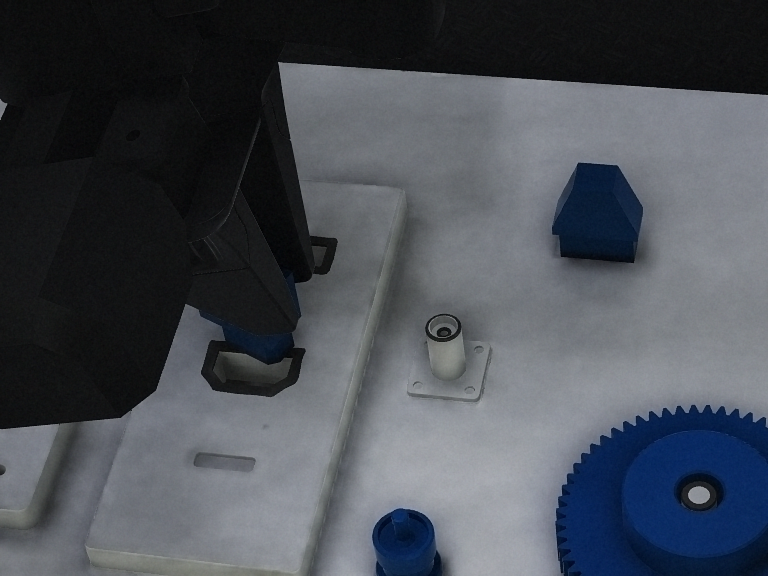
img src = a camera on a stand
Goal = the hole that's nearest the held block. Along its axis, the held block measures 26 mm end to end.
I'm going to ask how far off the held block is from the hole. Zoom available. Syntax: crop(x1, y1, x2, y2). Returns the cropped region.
crop(200, 290, 340, 430)
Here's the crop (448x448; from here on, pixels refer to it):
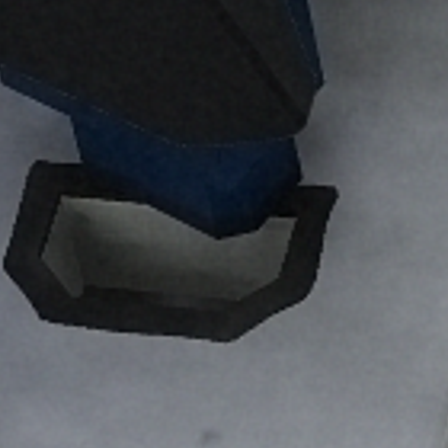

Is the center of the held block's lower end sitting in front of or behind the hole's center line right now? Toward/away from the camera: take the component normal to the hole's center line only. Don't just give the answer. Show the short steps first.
Leading end at (182, 170), hole at (162, 250)
Gap along the axis ≈ 0.8 mm
Pushed straight in, it lands at (184, 177)
Its miss has a component of 66.4 px away from the viewer
Scale that way ≈ 10.28 px/mm
Offset = 66.4 / 10.28 = 6.5 mm
Final answer: Behind

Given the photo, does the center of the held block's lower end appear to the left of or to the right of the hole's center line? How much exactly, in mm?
2.9 mm right
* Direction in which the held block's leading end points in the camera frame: [0.11, 0.65, 0.75]
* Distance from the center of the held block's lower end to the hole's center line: 7.1 mm
